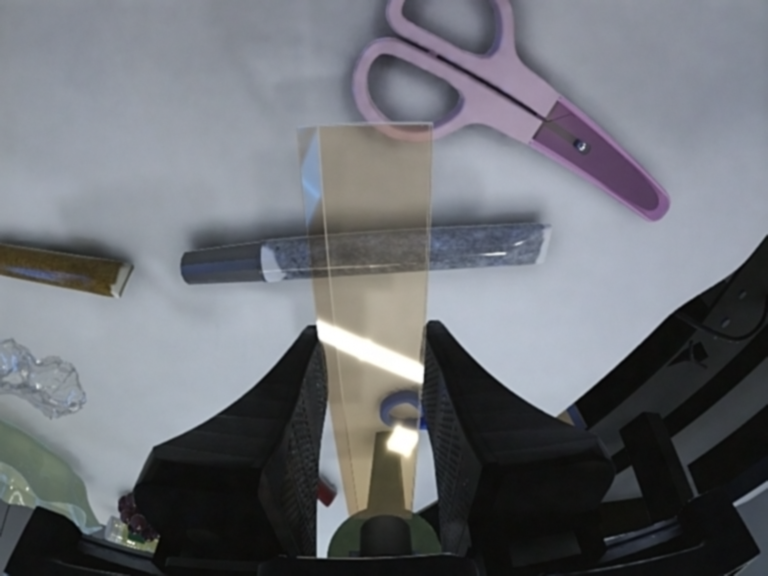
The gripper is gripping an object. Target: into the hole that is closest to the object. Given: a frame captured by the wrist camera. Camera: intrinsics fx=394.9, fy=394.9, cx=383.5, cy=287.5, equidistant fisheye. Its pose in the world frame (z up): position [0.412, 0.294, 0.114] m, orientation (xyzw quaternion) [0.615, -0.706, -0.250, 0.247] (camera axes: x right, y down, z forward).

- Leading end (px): (380, 517)
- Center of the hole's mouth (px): (383, 557)
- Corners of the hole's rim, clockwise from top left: (352, 551), (415, 551), (415, 561), (351, 562)
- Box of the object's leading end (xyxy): [349, 515, 411, 518]
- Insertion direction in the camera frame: [0.12, 0.74, 0.66]
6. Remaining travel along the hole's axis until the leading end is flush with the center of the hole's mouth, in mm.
Can't tell exactly when looking along the axis: roughly 11 to 34 mm. A look from the side would help.
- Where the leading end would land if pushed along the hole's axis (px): (387, 531)
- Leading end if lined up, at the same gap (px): (374, 546)
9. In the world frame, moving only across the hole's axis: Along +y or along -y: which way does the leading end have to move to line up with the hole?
+y
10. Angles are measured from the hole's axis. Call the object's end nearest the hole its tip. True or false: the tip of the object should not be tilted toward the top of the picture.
False
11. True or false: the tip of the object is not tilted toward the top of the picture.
True
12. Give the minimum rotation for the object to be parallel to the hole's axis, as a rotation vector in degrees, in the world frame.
[0, -11, 7]
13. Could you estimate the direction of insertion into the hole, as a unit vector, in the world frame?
[-1.00, 0.00, 0.00]
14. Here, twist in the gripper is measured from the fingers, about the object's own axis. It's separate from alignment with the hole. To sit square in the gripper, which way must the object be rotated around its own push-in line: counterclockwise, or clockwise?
It must be rotated counterclockwise, by 2 degrees.
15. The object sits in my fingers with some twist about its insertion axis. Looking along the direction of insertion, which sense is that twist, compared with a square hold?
Clockwise
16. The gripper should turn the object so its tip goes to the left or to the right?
So the tip goes to the right.
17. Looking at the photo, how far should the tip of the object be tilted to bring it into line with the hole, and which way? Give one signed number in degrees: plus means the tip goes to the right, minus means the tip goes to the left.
6°
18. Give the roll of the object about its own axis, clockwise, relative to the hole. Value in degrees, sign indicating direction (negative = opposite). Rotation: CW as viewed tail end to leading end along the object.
-1
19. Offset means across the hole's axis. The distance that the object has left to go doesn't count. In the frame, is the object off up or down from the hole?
up
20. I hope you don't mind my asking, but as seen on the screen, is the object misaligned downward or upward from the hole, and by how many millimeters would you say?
Upward, 14 mm
